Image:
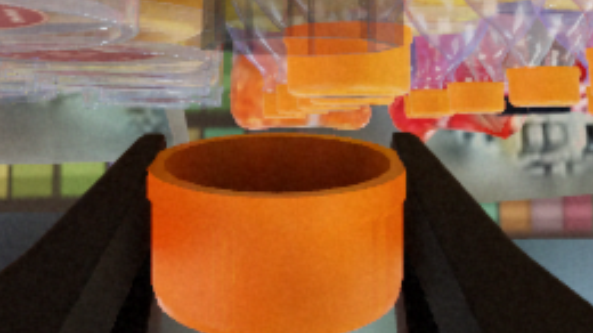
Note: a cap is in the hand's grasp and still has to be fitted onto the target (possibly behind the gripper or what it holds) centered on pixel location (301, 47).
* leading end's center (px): (277, 160)
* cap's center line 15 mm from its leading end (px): (277, 283)
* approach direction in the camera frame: [0.00, -0.98, 0.22]
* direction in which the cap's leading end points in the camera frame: [0.00, -1.00, 0.01]
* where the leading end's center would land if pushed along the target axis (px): (278, 45)
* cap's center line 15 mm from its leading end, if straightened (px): (277, 291)
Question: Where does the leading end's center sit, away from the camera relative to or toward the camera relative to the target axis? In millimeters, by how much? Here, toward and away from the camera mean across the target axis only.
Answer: Hard to tell from this view: somewhere between 6.0 mm toward and 7.0 mm away. I'd look again from closer, or from another side.
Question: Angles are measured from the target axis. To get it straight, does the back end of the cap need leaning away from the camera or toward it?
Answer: Toward the camera
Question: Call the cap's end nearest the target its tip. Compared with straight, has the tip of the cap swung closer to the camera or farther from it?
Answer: closer
